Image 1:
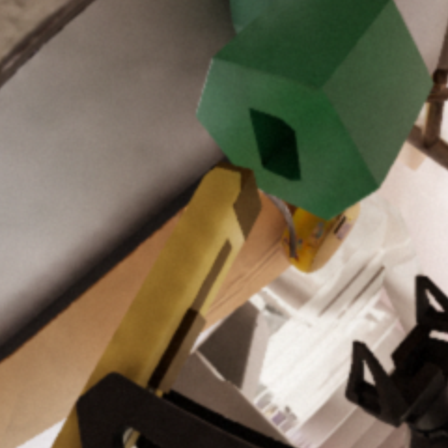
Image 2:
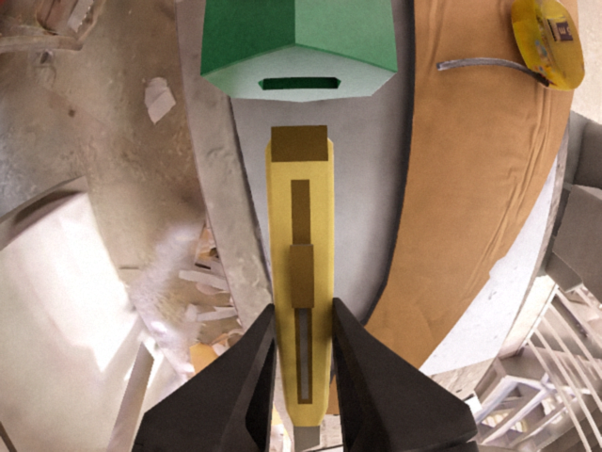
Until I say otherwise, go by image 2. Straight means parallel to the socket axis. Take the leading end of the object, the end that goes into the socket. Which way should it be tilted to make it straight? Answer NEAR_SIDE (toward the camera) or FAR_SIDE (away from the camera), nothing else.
NEAR_SIDE
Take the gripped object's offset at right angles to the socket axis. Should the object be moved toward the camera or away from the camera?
toward the camera
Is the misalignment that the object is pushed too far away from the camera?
Yes
